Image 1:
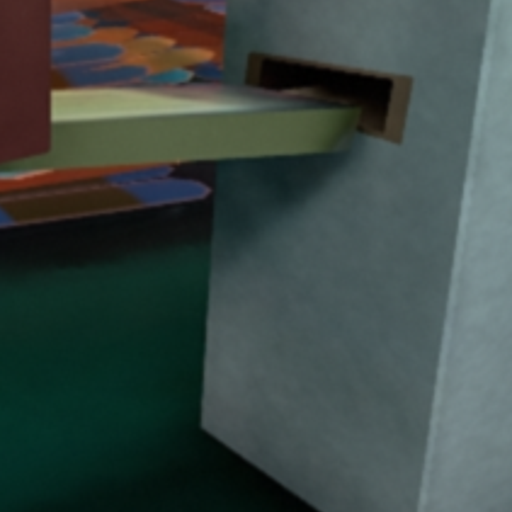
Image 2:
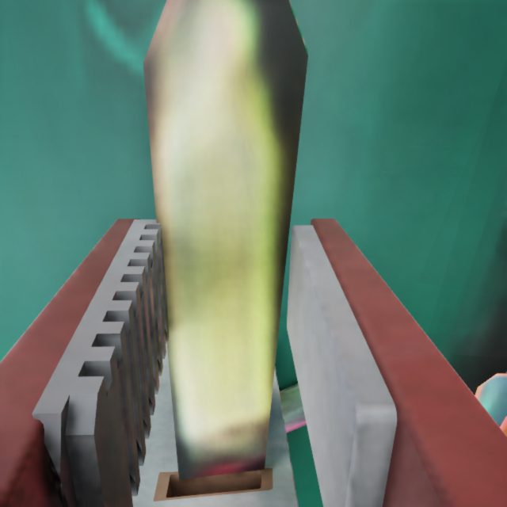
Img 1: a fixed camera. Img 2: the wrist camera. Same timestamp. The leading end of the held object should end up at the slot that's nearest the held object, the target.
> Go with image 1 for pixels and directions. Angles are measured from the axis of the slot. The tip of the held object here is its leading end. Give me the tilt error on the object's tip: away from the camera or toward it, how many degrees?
Away from the camera, 2°
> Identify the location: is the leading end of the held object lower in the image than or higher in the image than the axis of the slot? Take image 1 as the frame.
lower
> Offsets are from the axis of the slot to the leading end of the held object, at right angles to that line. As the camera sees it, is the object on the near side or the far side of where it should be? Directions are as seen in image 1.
the far side
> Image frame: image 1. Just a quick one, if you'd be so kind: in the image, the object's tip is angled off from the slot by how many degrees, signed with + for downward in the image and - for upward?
+5°
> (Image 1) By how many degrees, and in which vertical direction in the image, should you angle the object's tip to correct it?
5° up
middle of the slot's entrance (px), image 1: [320, 88]
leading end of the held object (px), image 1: [296, 111]
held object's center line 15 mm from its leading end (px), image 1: [182, 116]
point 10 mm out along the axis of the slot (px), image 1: [244, 99]
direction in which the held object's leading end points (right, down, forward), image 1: [0.90, -0.09, 0.43]
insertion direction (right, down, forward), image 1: [0.90, -0.18, 0.40]
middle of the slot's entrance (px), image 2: [215, 483]
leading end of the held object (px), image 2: [222, 467]
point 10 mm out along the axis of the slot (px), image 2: [214, 449]
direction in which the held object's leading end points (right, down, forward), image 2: [-0.03, 0.85, 0.53]
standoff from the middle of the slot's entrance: 1.5 mm
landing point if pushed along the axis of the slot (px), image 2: [222, 472]
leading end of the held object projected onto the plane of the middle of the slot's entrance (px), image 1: [307, 109]
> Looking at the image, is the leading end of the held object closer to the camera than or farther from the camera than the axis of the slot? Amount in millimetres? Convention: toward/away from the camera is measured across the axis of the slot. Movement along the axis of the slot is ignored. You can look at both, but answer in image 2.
2.6 mm farther
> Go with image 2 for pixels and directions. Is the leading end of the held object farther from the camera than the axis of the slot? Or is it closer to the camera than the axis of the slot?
farther
